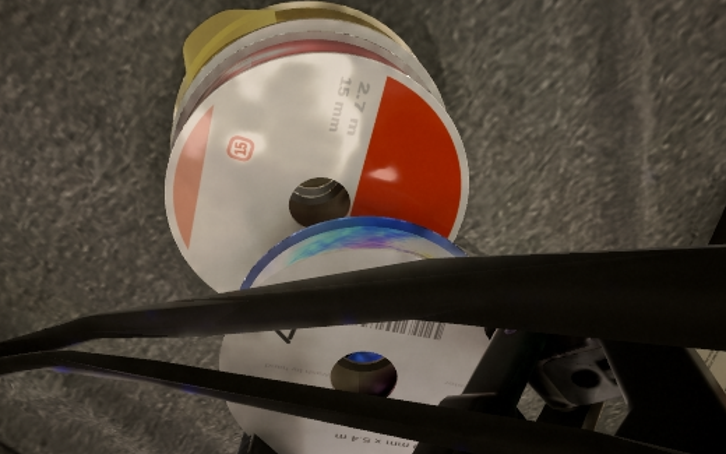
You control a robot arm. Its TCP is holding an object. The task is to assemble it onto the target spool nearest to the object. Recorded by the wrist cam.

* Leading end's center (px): (363, 337)
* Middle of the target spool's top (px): (319, 206)
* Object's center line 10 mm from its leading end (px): (364, 357)
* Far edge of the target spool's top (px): (344, 320)
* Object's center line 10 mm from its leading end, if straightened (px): (368, 359)
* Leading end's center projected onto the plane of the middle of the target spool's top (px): (349, 273)
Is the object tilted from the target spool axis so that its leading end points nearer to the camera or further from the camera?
Further
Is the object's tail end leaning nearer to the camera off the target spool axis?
Yes
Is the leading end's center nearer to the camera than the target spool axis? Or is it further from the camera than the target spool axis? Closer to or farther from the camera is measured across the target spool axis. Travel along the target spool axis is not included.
Further
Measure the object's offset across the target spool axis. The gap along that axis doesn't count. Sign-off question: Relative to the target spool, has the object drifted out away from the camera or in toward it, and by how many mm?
Out away from the camera, 29.3 mm
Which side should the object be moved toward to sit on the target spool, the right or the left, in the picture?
left
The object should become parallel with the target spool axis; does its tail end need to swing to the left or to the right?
Right
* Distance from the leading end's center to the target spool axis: 29.8 mm
